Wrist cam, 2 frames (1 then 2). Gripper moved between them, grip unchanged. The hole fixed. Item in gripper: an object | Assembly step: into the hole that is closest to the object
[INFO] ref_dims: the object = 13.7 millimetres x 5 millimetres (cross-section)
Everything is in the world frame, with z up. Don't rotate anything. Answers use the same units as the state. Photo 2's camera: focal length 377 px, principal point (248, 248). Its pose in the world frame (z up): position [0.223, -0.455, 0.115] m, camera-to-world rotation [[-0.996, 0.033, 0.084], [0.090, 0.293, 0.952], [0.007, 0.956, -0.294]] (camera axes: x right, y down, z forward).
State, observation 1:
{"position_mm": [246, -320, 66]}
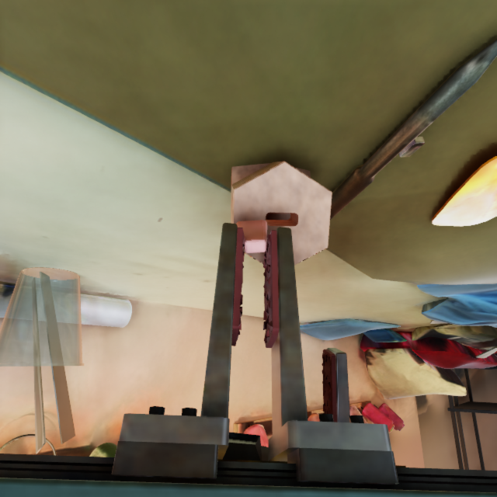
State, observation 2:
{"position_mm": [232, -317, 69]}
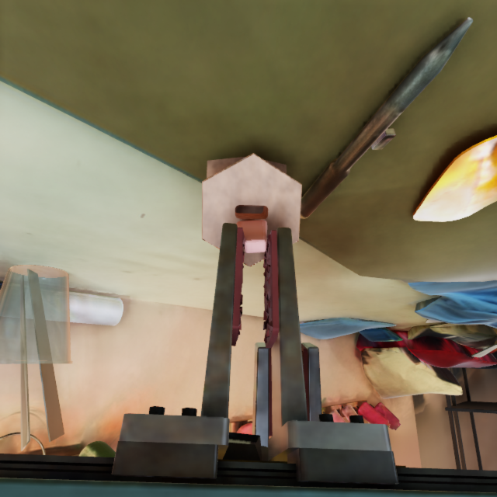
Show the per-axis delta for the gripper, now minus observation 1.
[-14, 3, 3]
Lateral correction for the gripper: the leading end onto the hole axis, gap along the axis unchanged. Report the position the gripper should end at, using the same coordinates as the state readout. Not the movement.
[232, -320, 64]
